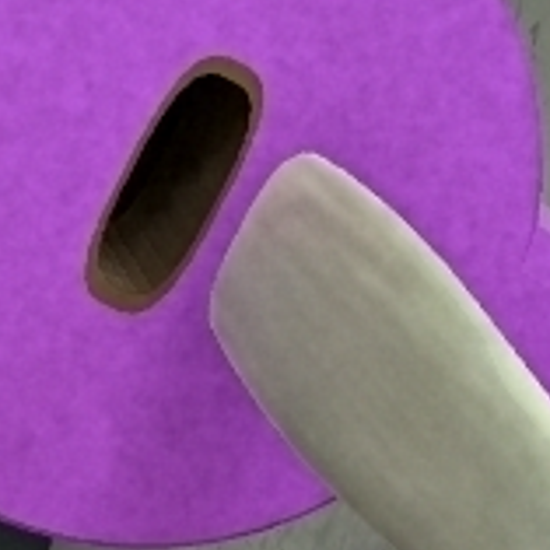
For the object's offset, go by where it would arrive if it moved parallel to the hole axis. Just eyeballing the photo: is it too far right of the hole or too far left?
It's too far right.
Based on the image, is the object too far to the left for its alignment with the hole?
No
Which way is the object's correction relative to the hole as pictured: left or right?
Left
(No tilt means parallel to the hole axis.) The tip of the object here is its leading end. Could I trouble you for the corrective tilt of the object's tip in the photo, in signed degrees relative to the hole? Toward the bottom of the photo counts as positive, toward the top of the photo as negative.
+3°
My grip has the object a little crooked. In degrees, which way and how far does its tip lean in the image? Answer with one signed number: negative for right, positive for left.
3°
